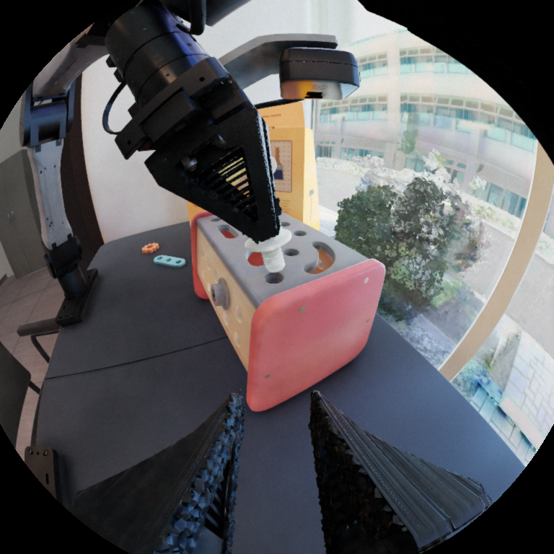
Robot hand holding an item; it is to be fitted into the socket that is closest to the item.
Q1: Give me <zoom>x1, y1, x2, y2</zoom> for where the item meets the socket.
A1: <zoom>210, 230, 310, 330</zoom>
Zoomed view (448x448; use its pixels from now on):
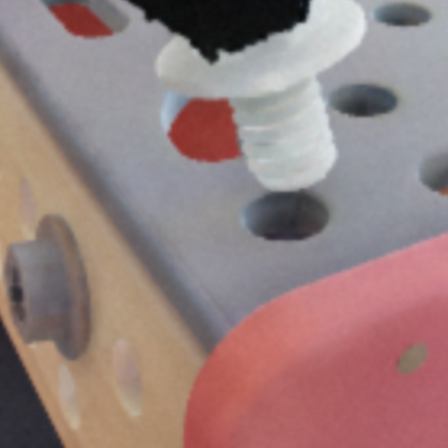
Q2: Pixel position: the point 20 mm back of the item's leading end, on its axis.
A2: (268, 67)
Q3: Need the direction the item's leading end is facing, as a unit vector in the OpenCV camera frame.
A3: [0.23, 0.83, 0.51]
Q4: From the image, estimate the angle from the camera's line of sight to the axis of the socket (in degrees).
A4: 56°
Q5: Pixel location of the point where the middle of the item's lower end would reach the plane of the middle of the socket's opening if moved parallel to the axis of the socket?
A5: (297, 223)
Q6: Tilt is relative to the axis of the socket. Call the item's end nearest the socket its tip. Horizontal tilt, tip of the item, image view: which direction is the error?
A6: Right
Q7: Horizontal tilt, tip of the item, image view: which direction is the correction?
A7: Left
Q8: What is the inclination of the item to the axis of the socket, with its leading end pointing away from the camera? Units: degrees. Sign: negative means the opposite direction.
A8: -2
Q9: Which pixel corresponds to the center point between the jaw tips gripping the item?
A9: (268, 10)
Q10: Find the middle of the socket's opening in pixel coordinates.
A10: (285, 214)
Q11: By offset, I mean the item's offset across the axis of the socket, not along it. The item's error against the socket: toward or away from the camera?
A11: Toward
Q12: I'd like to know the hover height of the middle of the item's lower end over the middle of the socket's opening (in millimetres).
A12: 10.4 mm
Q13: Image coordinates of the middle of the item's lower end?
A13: (297, 172)
